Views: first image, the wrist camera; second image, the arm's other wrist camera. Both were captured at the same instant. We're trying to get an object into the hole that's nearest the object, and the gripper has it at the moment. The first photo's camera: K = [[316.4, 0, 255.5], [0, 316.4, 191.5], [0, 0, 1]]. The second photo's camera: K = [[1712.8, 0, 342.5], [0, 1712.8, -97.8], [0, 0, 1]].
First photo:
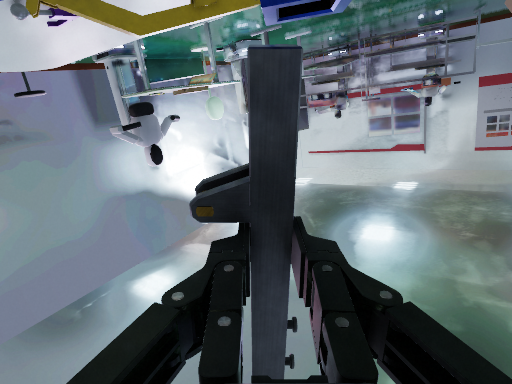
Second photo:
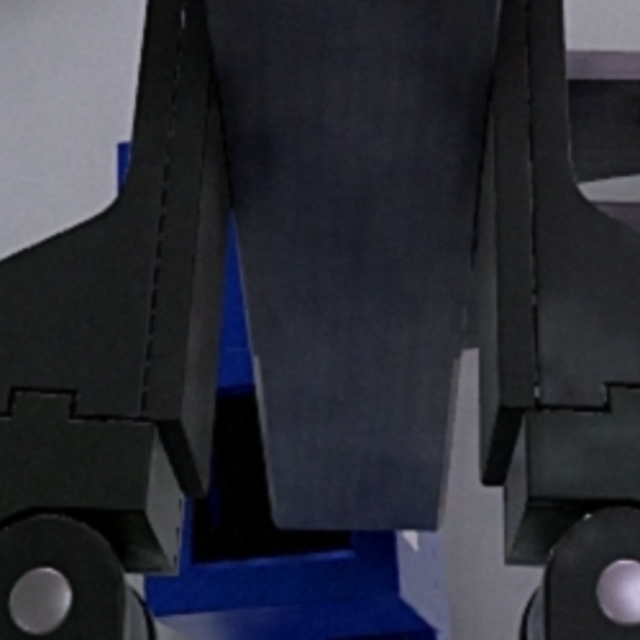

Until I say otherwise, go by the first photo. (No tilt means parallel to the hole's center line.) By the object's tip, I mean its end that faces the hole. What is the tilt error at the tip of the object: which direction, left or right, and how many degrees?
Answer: Right, 9°
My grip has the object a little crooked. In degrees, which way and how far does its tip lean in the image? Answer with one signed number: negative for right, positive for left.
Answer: -9°
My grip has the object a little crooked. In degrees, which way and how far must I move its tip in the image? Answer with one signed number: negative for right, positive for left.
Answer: 9°
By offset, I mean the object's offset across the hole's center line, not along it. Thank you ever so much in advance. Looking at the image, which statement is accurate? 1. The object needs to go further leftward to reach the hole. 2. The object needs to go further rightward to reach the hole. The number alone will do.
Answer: 2
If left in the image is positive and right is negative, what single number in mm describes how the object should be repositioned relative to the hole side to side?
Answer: -13.4 mm
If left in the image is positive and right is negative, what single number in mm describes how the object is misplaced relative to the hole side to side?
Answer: +13.4 mm
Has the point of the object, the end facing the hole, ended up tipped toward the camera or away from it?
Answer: Toward the camera
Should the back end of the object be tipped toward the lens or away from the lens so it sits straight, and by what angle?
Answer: Toward the lens, 9°
